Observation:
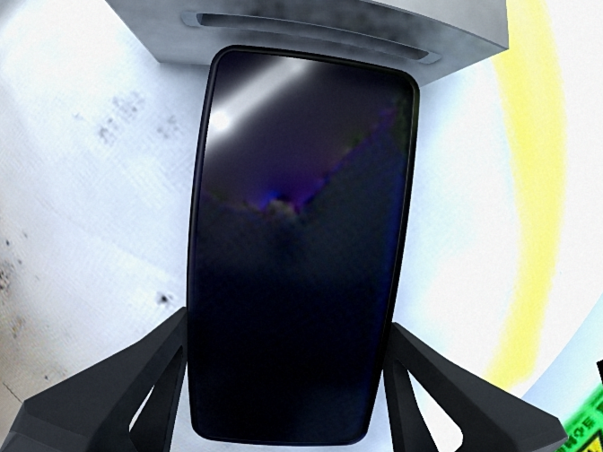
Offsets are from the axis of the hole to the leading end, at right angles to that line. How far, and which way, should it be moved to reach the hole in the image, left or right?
2.5 mm left
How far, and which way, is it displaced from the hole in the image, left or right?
2.5 mm right
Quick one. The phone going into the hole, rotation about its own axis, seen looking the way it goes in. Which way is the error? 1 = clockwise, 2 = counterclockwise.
2
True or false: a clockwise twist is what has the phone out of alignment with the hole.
False
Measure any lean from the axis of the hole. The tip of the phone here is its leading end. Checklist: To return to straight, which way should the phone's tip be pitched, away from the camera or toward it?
The tip should be pitched 2° toward the camera.
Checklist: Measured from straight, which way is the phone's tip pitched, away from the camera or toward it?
The tip is pitched 2° away from the camera.
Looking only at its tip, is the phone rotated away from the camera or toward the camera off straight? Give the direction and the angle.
Away from the camera, 2°
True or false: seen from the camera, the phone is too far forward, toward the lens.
False
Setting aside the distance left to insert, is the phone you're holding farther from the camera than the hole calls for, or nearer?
Farther
